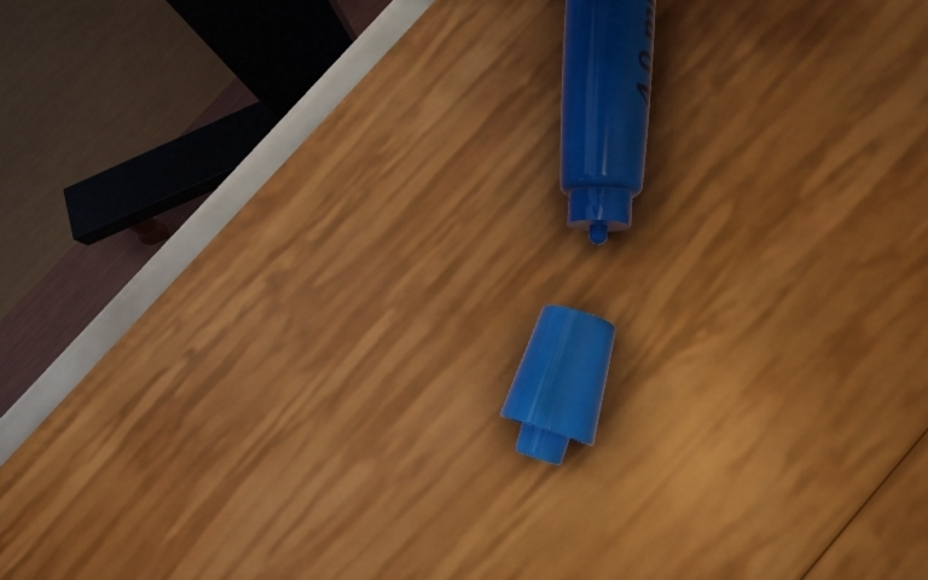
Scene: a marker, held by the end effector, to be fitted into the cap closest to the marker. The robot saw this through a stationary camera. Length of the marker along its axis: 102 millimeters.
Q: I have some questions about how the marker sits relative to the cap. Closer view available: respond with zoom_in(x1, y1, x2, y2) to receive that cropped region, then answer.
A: zoom_in(350, 30, 750, 430)
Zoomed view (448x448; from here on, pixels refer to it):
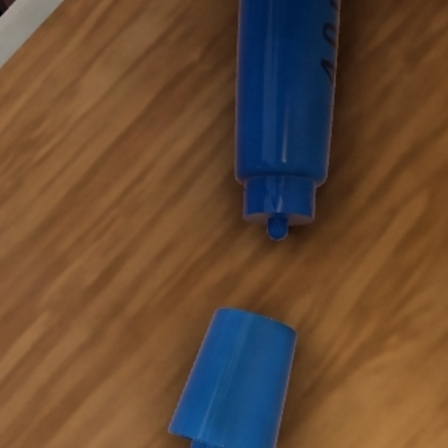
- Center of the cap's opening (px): (256, 321)
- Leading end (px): (277, 240)
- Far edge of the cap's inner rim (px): (254, 328)
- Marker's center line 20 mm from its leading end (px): (282, 129)
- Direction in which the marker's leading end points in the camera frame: [-0.07, 0.99, -0.09]
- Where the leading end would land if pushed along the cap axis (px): (252, 323)
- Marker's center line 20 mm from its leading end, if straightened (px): (307, 137)
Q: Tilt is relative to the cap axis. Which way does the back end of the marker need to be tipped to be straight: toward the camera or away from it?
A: The back end needs to be tipped away from the camera.
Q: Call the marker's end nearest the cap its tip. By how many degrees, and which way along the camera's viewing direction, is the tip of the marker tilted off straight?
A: 7° away from the camera
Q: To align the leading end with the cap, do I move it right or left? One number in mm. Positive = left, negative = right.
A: -0.6
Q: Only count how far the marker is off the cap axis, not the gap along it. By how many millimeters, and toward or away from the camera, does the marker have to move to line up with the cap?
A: 2.2 mm toward the camera.
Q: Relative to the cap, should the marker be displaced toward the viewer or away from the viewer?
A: Toward the viewer
